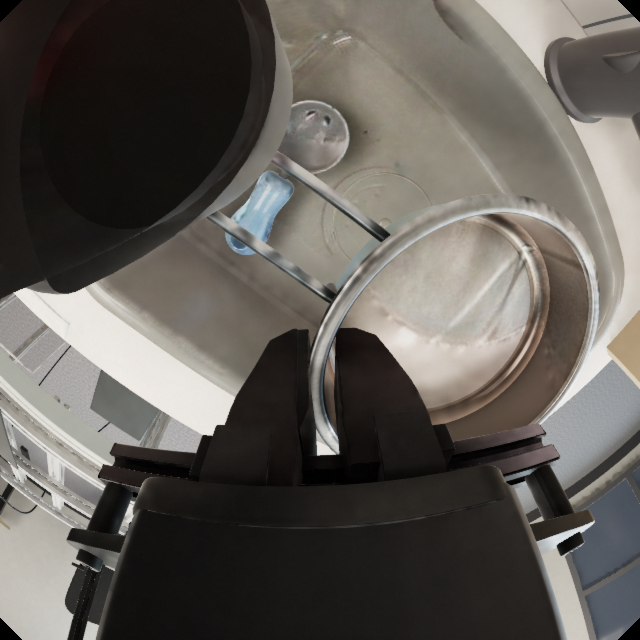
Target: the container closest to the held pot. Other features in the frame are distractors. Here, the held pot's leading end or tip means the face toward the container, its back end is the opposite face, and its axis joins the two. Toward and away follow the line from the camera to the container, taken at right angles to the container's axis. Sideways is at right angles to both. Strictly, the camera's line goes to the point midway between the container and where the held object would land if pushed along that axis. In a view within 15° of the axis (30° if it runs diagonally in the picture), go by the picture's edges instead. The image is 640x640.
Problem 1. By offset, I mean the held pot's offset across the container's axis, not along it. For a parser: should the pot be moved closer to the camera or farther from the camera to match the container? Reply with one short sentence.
It should be moved closer to the camera.
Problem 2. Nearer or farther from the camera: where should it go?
nearer
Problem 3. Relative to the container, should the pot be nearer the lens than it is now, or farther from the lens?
Nearer
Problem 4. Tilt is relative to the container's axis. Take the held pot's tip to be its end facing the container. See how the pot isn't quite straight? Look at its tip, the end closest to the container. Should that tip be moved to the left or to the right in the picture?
Right
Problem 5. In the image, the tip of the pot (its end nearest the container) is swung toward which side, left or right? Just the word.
left
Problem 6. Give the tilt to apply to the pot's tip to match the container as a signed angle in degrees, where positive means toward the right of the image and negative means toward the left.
+4°
